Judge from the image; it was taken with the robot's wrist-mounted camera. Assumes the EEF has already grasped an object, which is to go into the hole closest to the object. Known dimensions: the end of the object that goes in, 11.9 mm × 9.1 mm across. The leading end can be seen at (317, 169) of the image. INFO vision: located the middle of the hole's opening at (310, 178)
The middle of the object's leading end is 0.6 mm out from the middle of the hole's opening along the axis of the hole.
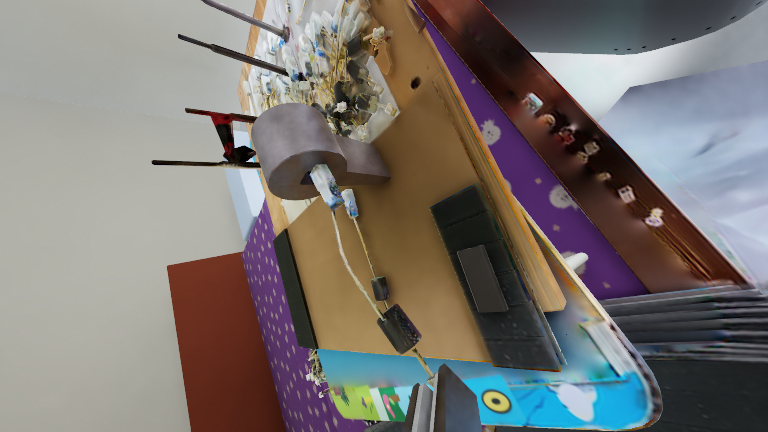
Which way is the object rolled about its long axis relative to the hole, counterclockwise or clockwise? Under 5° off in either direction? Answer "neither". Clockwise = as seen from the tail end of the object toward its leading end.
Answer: neither
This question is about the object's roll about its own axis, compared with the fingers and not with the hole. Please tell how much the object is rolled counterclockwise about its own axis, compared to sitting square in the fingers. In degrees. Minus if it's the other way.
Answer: +17.8
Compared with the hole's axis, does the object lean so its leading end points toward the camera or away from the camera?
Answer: Toward
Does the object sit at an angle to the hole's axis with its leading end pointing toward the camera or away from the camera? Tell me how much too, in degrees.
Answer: Toward, 2.1°
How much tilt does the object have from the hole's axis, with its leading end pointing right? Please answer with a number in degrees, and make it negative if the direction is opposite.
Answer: -5.5
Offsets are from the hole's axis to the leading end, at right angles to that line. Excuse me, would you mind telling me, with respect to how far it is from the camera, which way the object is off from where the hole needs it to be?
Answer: Too near the camera
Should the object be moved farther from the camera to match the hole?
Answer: Yes
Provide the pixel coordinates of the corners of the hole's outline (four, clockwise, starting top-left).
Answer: (306, 171), (322, 172), (314, 184), (298, 184)
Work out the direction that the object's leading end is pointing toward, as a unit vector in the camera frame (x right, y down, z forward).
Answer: [-0.51, -0.82, 0.26]
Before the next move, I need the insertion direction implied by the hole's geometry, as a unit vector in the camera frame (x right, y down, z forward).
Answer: [-0.43, -0.85, 0.31]
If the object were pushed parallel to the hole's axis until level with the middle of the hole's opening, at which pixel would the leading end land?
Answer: (317, 168)
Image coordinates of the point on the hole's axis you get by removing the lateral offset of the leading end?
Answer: (311, 179)
